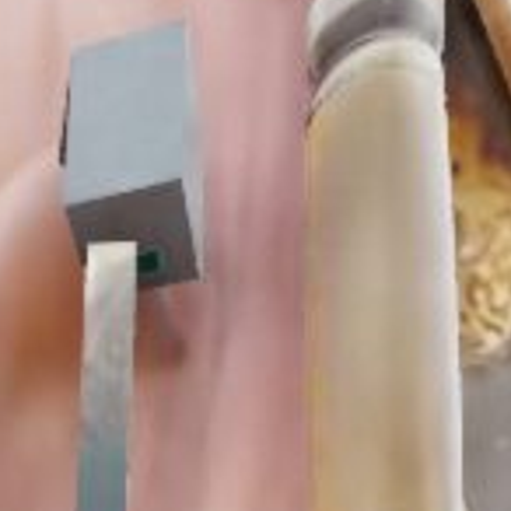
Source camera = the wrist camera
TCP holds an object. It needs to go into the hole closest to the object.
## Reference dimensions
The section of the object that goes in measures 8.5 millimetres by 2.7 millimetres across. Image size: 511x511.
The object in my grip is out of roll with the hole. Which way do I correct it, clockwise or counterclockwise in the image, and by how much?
Counterclockwise, by 11°.

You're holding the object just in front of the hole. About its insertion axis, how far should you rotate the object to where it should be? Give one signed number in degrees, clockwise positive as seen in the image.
-11°

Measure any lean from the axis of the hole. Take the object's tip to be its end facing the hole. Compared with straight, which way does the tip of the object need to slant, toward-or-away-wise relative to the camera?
Away from the camera

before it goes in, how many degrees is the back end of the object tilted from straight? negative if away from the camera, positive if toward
-5°

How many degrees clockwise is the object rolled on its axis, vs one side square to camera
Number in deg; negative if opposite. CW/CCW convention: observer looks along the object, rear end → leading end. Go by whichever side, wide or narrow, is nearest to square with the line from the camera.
-5

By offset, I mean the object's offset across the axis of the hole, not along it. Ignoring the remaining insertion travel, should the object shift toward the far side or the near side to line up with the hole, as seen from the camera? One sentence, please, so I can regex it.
It should shift toward the far side.

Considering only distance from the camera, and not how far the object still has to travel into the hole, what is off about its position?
It is too close to the camera

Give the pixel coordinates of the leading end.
(112, 244)

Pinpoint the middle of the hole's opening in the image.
(132, 266)

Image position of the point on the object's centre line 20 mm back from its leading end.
(108, 342)

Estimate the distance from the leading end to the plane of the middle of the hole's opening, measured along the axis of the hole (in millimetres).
4.1

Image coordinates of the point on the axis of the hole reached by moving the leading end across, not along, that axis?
(131, 283)

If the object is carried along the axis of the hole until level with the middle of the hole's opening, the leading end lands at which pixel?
(113, 226)

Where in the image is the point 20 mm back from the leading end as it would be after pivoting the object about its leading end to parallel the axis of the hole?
(108, 334)

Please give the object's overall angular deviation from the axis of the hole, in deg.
5
